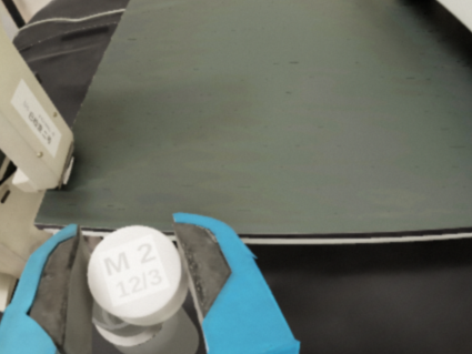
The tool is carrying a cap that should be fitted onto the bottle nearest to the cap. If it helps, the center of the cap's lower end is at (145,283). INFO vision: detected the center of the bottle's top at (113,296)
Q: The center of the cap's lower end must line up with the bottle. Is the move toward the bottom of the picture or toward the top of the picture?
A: Down
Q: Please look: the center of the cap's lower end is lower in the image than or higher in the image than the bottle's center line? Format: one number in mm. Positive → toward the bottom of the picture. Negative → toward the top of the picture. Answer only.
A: -2.5
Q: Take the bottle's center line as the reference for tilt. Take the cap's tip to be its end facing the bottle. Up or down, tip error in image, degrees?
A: Up 6.9°
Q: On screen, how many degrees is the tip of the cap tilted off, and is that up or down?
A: 6.9°, up
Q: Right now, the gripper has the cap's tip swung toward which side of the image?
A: Left
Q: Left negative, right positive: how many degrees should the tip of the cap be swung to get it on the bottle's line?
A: 3.5°
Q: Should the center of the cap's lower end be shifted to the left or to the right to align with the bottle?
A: Left
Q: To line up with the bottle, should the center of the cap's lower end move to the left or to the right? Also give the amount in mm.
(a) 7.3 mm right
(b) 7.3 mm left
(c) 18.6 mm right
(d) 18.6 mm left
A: d
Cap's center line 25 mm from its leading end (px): (133,271)
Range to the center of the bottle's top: 17.9 cm
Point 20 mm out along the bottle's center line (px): (99,284)
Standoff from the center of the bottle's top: 8.1 mm
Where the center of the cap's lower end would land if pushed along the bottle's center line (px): (149,287)
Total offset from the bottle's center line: 18.8 mm
